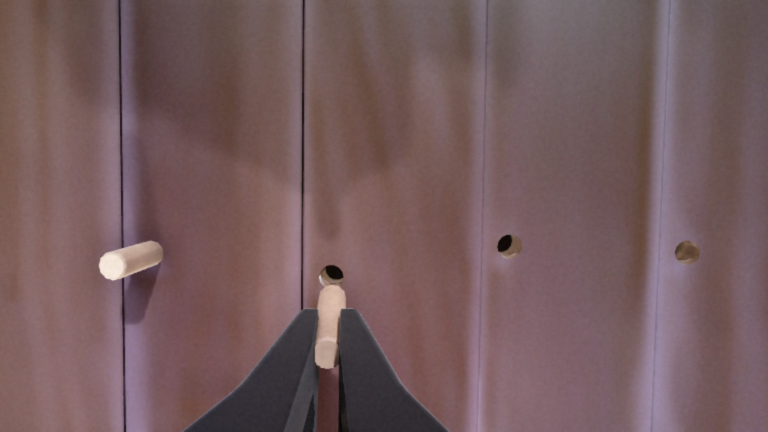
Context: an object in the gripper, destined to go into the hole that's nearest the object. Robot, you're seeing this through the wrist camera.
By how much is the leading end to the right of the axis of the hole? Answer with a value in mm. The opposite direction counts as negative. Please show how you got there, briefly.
Leading end at (332, 296), hole at (331, 277)
Gap along the axis ≈ 10.5 mm
Pushed straight in, it lands at (337, 287)
Its miss has a component of 5.9 px to the right
Scale that way ≈ 4.46 px/mm
Offset = 5.9 / 4.46 = 1.3 mm
Final answer: +1.3

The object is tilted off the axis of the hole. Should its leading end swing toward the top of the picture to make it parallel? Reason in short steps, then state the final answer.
Leading end at (332, 296)
30 mm back along its center line: (327, 354)
If it were straight, that would be at (313, 333)
The difference has a component of 20.8 px toward the bottom of the picture
At about 6.14 px/mm, that's 20.8 / 6.14 = 3.4 mm
Its rear end leans asin(3.4 / 30) = 7° that way, so its leading end points toward the top of the picture
Final answer: No
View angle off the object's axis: 18°
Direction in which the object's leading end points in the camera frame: [-0.05, -0.18, 0.98]
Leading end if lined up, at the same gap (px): (325, 285)
